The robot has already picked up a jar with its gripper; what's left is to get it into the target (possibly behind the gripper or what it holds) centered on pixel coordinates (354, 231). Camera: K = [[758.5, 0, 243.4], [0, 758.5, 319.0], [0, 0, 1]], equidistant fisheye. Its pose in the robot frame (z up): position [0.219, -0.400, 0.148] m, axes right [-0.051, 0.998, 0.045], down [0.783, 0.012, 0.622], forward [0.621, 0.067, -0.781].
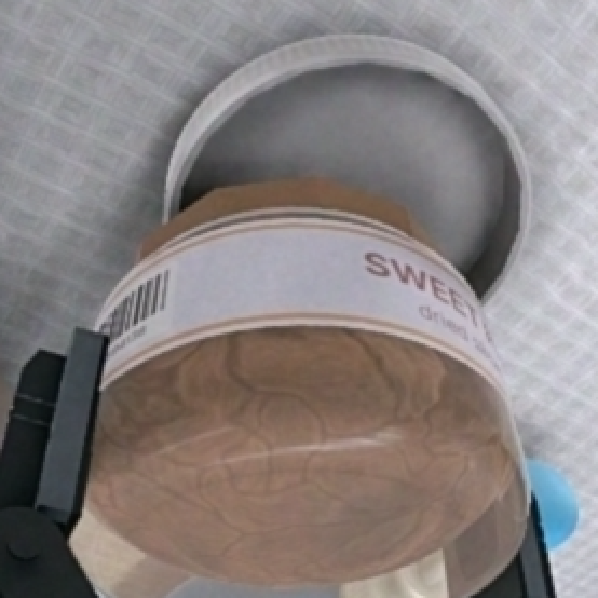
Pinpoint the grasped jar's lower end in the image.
[289, 317]
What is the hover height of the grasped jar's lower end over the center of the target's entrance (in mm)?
5.6
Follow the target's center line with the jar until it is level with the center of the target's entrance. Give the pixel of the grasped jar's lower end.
[286, 302]
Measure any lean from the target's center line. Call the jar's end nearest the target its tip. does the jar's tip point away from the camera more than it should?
no
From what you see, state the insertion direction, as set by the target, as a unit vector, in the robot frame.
[0.00, 0.00, -1.00]
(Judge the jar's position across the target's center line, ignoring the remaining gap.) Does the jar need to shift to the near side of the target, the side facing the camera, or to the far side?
near
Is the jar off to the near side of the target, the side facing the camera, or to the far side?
far
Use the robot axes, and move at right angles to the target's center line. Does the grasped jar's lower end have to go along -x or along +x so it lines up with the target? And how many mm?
19.8 mm -x
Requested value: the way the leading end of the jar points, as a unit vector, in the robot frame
[-0.10, 0.05, -0.99]
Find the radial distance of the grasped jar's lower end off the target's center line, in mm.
23.8
